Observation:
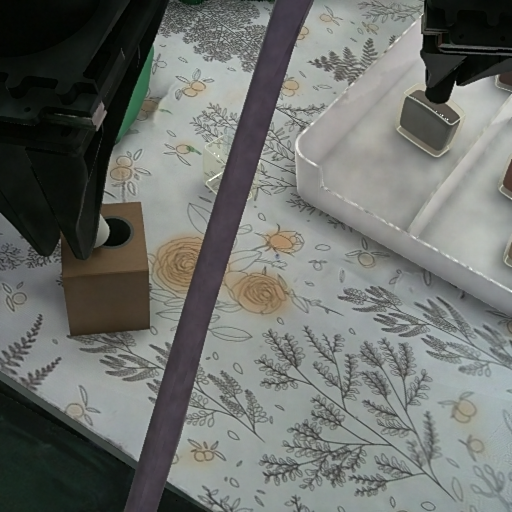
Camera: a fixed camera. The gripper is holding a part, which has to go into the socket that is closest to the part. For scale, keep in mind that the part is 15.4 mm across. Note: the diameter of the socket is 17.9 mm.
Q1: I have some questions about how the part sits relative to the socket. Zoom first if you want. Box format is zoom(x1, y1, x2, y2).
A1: zoom(50, 170, 180, 300)
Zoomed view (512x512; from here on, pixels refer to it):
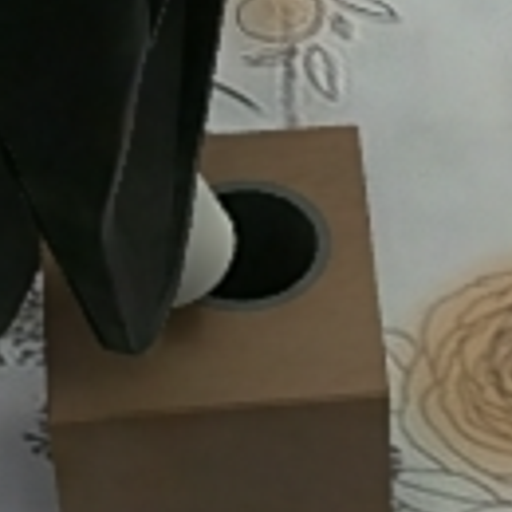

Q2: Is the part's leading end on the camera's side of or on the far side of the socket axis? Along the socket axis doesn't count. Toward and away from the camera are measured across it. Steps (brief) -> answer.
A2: Leading end at (174, 254), socket at (244, 244)
Gap along the axis ≈ 5.9 mm
Pushed straight in, it lands at (177, 286)
Its miss has a component of 36.6 px towards the camera
Scale that way ≈ 6.3 px/mm
Offset = 36.6 / 6.3 = 5.8 mm
=> camera's side

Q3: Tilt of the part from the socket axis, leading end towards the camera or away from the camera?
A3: away

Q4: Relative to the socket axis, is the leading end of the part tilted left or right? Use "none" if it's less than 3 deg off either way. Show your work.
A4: Leading end at (174, 254)
10 mm back along its center line: (145, 213)
If it were straight, that would be at (169, 200)
The difference has a component of 25.2 px left
At about 8.67 px/mm, that's 25.2 / 8.67 = 2.9 mm
Its top leans asin(2.9 / 10) = 17° that way, so its leading end points right
=> right

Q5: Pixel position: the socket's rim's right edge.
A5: (318, 239)

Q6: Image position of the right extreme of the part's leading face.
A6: (236, 240)

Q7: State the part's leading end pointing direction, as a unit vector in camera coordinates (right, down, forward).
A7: [0.19, 0.47, 0.86]

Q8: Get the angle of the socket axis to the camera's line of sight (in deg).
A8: 40 deg
